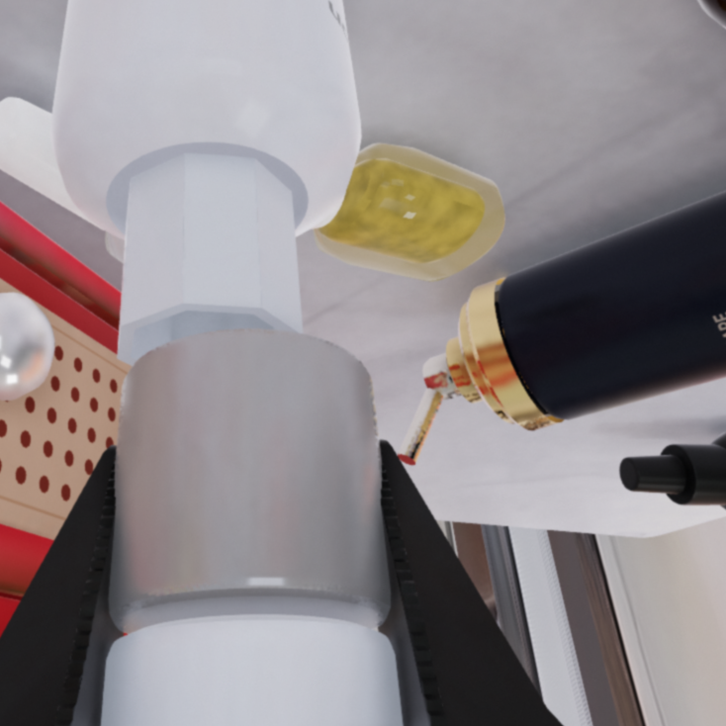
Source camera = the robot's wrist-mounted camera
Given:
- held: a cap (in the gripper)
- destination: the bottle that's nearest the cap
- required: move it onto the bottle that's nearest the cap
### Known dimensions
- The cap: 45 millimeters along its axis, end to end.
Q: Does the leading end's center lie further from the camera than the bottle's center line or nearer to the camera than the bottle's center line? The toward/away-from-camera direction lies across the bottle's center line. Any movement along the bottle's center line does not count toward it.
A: Nearer
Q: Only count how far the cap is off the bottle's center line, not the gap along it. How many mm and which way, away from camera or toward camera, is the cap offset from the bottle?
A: 1.7 mm toward the camera.
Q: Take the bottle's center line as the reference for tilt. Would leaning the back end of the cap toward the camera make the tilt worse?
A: Yes
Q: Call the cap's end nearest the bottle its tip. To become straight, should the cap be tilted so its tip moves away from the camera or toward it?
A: It should be tilted so its tip moves toward the camera.
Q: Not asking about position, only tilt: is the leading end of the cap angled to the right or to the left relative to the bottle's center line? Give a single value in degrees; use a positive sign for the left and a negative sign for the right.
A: -1
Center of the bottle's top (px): (208, 347)
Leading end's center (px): (247, 383)
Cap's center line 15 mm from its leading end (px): (249, 538)
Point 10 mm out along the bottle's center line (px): (208, 439)
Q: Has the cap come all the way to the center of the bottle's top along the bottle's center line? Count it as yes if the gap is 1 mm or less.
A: No
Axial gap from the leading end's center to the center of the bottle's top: 4.9 mm
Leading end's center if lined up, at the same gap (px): (208, 391)
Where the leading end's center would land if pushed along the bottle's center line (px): (245, 339)
